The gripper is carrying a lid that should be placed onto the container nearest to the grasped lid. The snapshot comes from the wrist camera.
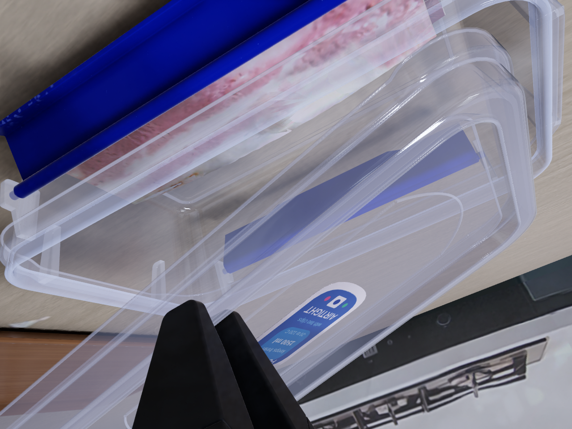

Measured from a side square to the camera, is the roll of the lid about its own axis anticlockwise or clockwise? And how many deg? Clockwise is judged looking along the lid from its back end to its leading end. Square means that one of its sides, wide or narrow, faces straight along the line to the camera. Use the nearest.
19° anticlockwise

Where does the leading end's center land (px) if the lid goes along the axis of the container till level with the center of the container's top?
(267, 236)

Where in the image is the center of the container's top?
(298, 221)

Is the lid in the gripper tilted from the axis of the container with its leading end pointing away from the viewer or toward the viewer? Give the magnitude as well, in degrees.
6° away

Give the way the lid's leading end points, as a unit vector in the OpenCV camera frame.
[-0.47, -0.72, 0.51]

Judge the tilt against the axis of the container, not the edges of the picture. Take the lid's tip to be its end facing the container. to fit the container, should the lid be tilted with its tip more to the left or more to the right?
right

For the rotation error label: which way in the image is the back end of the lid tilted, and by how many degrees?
Right, 15°

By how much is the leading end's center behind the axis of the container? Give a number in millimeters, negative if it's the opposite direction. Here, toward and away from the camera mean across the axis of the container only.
6

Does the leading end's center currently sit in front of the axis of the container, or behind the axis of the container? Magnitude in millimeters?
6 mm behind

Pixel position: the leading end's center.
(284, 304)

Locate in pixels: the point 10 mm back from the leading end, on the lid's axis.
(297, 326)

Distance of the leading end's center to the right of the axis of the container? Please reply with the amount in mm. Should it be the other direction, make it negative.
-14

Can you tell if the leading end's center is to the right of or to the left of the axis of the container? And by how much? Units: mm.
14 mm left

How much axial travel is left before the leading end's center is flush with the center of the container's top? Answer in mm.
30 mm

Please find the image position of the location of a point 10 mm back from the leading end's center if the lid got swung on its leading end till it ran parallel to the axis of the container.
(291, 329)
